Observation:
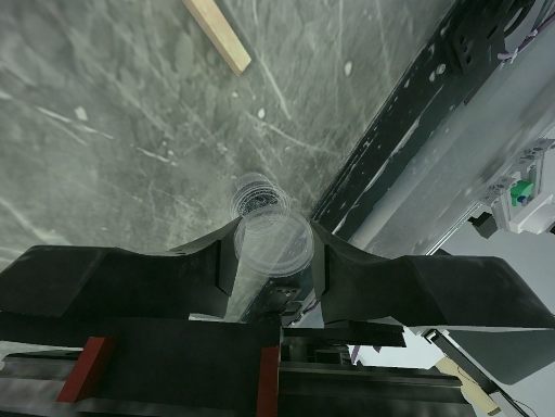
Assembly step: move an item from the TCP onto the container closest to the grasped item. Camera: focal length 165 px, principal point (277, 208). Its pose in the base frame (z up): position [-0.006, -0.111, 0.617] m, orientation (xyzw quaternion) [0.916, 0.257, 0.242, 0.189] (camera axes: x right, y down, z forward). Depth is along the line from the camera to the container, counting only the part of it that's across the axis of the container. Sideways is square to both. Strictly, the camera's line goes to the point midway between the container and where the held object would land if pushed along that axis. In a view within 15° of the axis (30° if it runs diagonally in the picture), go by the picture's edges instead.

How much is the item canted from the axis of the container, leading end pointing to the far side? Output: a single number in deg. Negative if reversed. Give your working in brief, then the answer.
Leading end at (274, 238)
10 mm back along its center line: (273, 247)
If it were straight, that would be at (278, 247)
The difference has a component of 1.7 px to the near side
At about 0.96 px/mm, that's 1.7 / 0.96 = 1.8 mm
Its back end leans asin(1.8 / 10) = 10° that way, so its leading end points to the far side
=> 10
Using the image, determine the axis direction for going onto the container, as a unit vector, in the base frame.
[0.00, 0.00, -1.00]
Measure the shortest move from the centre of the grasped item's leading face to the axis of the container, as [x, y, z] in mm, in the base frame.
[1.7, 1.2, 0.0]
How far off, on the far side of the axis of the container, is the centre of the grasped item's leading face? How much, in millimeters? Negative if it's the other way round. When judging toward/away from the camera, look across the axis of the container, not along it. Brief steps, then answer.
Leading end at (274, 238), container at (262, 213)
Gap along the axis ≈ 39.6 mm
Pushed straight on, it lands at (260, 213)
Its miss has a component of 0.7 px to the near side
Scale that way ≈ 0.85 px/mm
Offset = 0.7 / 0.85 = 0.8 mm
=> -0.8
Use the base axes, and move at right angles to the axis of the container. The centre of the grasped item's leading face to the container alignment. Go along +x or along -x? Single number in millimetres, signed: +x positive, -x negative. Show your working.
Move right ≈ 1.9 mm, along [0.53, 0.85, 0.00]
Move to the far side ≈ 0.8 mm, along [0.85, -0.53, 0.00]
x: 1.9 × 0.53 + 0.8 × 0.85 = 1.7 mm
=> 1.7
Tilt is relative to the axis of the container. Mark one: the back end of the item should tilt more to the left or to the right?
right
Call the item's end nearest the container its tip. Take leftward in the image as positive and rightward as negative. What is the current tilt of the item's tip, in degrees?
-20°
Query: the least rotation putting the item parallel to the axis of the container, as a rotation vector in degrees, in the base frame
[-12, 20, 0]
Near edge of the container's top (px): (252, 193)
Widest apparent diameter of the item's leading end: 76 px
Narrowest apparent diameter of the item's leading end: 60 px
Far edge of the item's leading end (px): (286, 265)
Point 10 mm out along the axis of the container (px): (265, 218)
